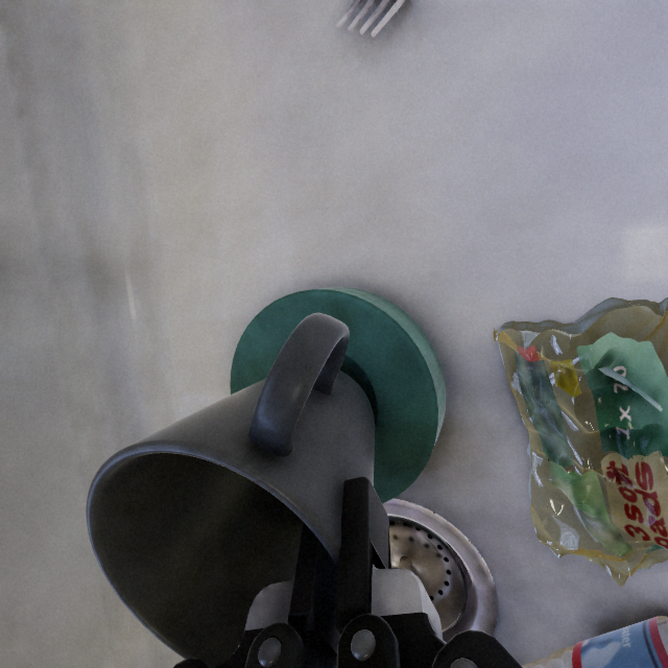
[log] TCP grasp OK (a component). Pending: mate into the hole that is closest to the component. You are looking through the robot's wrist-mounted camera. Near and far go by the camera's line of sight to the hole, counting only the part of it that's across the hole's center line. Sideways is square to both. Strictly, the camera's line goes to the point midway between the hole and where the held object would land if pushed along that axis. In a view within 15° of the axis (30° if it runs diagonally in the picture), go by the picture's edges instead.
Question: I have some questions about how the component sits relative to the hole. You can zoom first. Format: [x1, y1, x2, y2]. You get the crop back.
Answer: [80, 270, 460, 650]
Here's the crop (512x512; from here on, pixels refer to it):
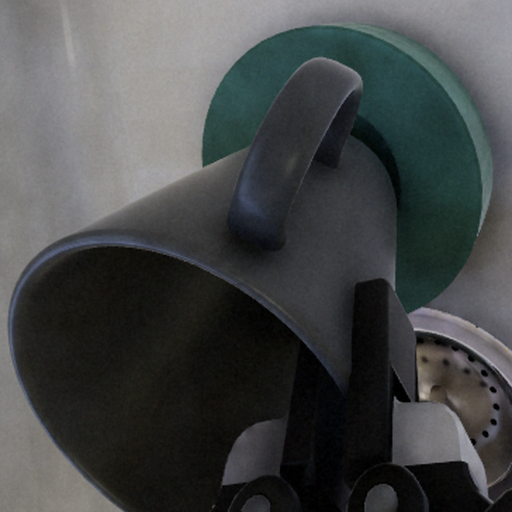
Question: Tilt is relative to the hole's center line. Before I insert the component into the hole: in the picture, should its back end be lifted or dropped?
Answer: Lifted
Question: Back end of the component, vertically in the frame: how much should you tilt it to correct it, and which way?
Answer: 11°, up
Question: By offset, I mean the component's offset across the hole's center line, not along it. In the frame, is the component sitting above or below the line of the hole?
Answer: Below
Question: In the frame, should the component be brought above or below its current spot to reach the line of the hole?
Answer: Above
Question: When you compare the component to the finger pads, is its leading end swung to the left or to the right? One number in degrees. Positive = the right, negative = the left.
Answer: 8
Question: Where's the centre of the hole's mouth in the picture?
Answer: (325, 179)
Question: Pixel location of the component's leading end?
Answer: (324, 191)
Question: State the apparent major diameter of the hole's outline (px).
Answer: 157 px
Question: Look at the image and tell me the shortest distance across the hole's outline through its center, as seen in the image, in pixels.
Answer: 134 px
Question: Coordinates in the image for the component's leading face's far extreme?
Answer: (277, 226)
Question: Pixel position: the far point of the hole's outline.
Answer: (275, 218)
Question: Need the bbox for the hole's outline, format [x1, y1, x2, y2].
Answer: [258, 102, 400, 253]
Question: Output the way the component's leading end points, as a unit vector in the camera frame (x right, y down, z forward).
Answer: [0.30, -0.31, 0.90]
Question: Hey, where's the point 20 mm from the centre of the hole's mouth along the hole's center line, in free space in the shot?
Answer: (302, 196)
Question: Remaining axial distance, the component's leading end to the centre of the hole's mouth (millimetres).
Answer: 7.5 mm
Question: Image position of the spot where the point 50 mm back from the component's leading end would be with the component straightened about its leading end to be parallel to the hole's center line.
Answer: (253, 247)
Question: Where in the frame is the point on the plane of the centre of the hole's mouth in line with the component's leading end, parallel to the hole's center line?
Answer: (332, 185)
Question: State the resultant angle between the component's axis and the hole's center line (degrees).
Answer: 11°
